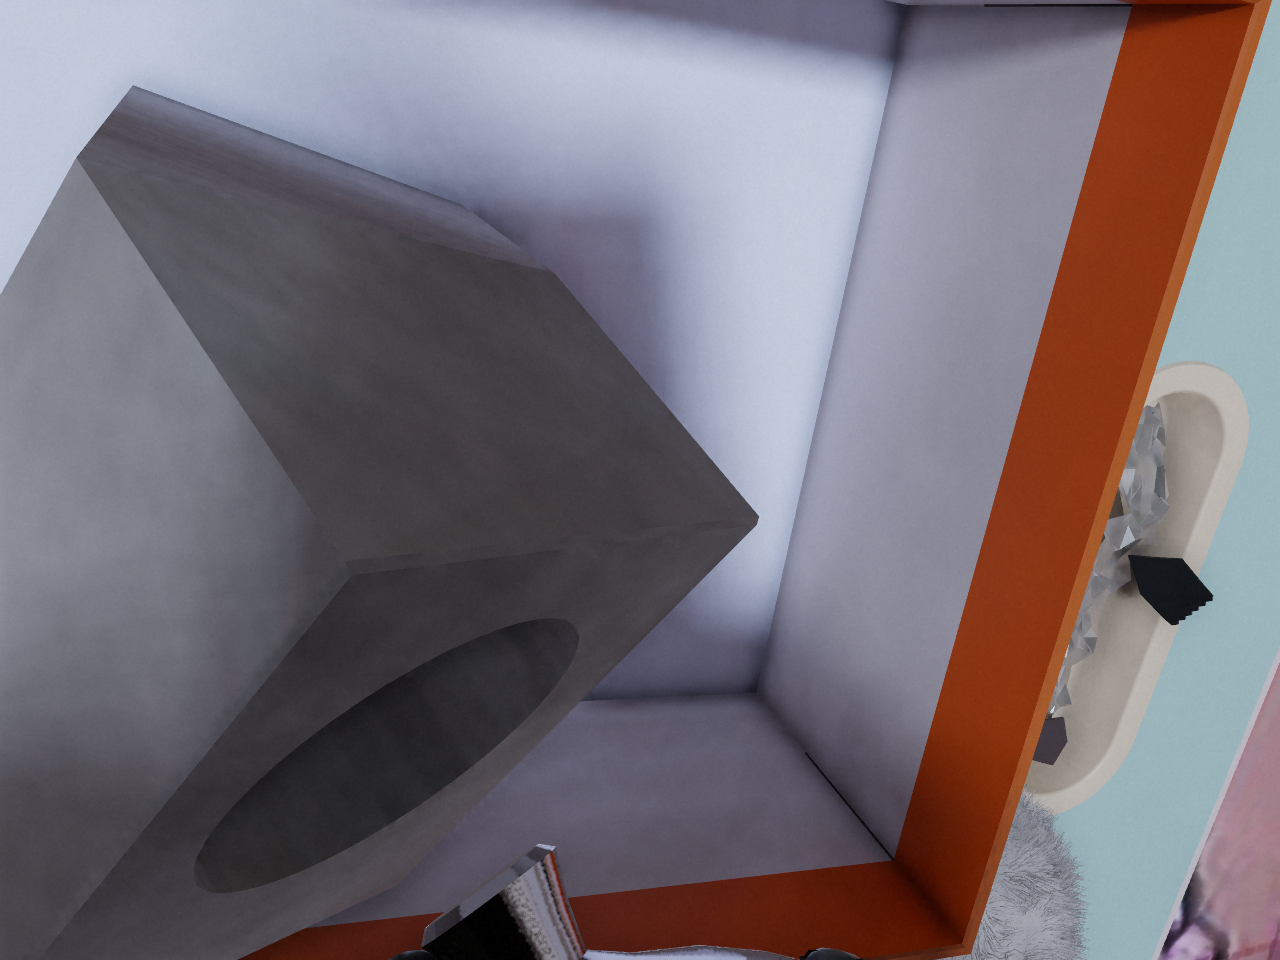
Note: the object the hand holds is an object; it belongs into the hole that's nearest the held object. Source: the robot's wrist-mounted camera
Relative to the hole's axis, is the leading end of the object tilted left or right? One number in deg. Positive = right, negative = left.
0

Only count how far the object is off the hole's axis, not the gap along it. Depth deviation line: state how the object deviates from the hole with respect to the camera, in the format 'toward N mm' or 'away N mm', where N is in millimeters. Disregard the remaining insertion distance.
away 2.0 mm

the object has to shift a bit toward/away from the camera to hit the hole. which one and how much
toward, 2.0 mm

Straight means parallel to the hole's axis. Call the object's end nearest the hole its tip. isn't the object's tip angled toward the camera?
yes

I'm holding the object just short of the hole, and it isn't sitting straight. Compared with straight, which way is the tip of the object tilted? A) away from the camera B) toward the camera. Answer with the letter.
B

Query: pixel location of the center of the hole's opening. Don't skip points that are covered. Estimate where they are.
(402,756)

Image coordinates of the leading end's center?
(482,885)

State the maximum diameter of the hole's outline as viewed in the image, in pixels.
459

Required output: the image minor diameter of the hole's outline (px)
119

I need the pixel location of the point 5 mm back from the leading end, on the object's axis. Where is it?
(517,938)

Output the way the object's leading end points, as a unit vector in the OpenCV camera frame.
[-0.58, -0.80, 0.18]

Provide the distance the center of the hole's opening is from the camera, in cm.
10.0 cm

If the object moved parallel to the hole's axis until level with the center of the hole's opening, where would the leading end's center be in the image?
(404,763)
